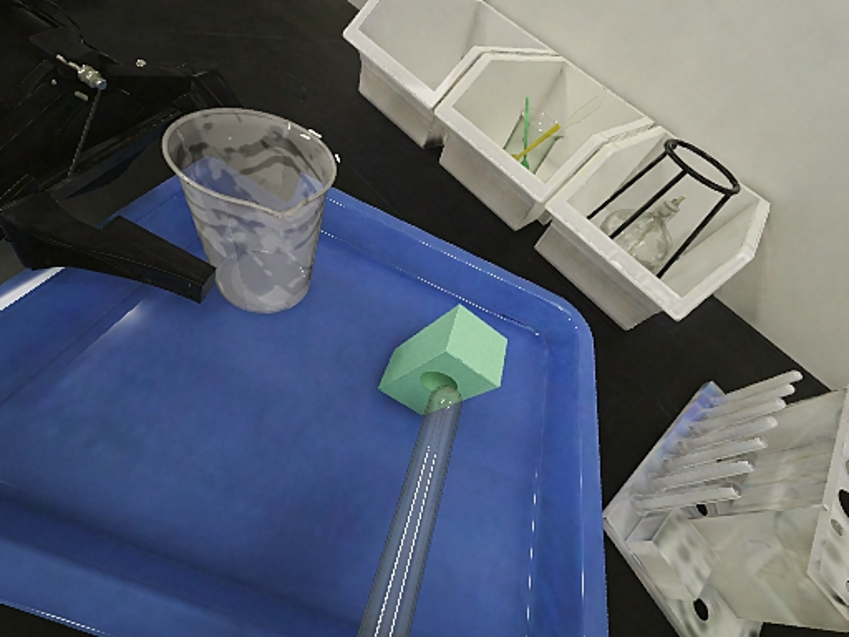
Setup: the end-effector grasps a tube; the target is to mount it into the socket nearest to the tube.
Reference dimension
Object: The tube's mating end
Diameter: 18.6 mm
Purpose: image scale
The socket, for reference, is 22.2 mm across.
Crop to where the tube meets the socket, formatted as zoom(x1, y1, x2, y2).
zoom(330, 340, 500, 510)
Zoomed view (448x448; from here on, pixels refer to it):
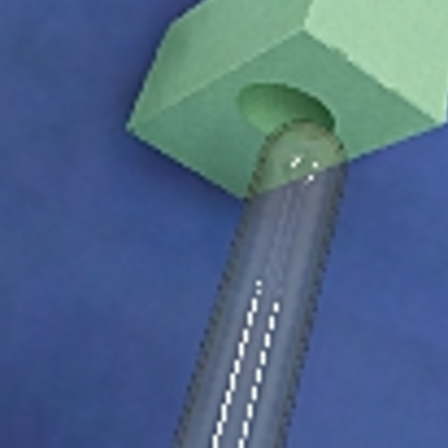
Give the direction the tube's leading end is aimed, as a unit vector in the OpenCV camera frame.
[0.27, -0.73, 0.63]
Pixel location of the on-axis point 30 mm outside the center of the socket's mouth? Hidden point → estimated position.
(246, 243)
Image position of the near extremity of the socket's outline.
(291, 86)
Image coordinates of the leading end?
(312, 127)
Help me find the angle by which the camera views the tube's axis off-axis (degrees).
61
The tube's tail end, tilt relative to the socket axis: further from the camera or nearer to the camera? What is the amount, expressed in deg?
0 deg
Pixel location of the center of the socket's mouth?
(284, 113)
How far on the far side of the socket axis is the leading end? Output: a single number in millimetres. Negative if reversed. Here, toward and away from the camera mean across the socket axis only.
0.4
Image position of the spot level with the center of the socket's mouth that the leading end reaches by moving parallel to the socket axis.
(313, 122)
